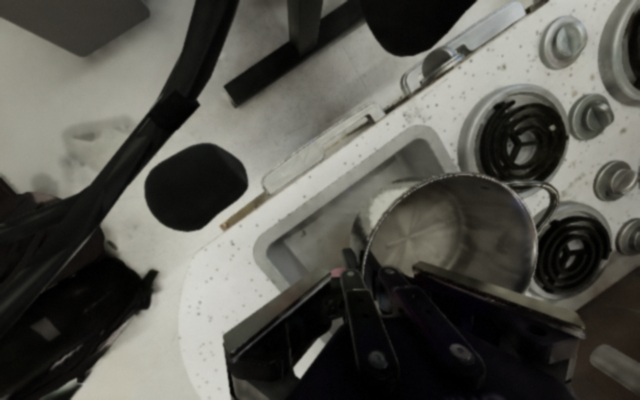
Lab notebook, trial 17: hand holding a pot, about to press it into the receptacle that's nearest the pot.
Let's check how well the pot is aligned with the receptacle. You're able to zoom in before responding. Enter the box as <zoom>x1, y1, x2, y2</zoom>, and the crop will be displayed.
<zoom>240, 10, 630, 400</zoom>
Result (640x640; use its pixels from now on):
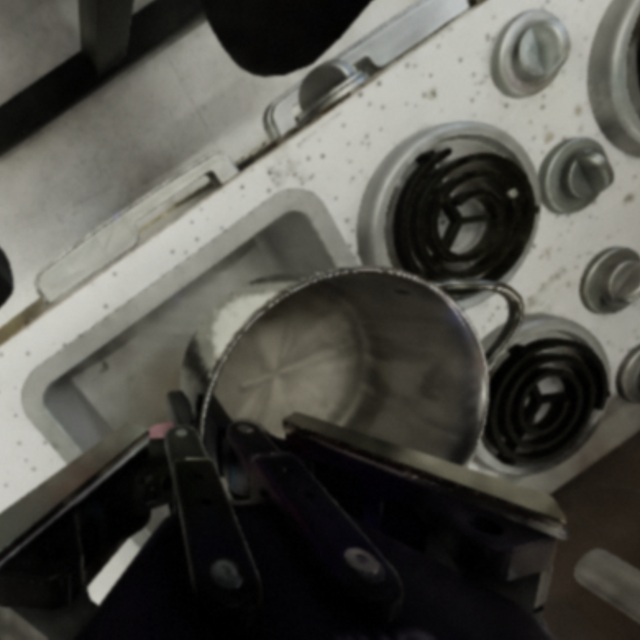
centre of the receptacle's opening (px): (226, 386)
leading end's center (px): (273, 373)
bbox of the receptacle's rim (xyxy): [33, 201, 399, 549]
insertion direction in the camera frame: [-0.11, -0.16, 0.98]
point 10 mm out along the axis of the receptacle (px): (232, 391)
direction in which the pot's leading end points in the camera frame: [-0.11, -0.17, 0.98]
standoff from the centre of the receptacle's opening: 47.5 mm
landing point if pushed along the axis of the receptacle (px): (240, 351)

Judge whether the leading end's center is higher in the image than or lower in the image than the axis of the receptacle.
higher

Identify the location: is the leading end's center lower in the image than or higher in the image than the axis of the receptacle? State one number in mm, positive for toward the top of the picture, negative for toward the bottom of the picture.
25.9
